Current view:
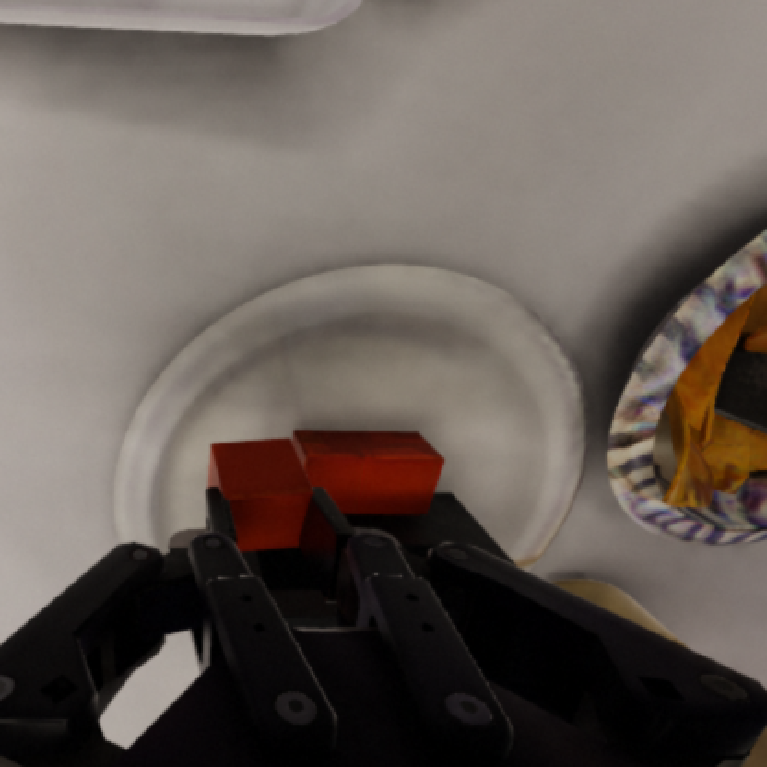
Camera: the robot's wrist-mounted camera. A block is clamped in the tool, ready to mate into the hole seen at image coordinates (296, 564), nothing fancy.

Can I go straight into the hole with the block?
No. Tilt the block's rear end 4.0 deg to the left and 15.0 deg further from the camera, pivoting on its leading end. Twist it 7.7 deg clockwise, as seen from its rear end. Shift the block 19.6 mm to the right and 7.9 mm further from the camera. Then push it straight in.
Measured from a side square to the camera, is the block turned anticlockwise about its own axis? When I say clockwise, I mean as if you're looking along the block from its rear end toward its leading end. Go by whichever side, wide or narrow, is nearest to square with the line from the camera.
yes
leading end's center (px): [250, 521]
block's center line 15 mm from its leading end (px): [255, 494]
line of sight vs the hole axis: 51.8 deg
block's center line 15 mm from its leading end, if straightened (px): [253, 487]
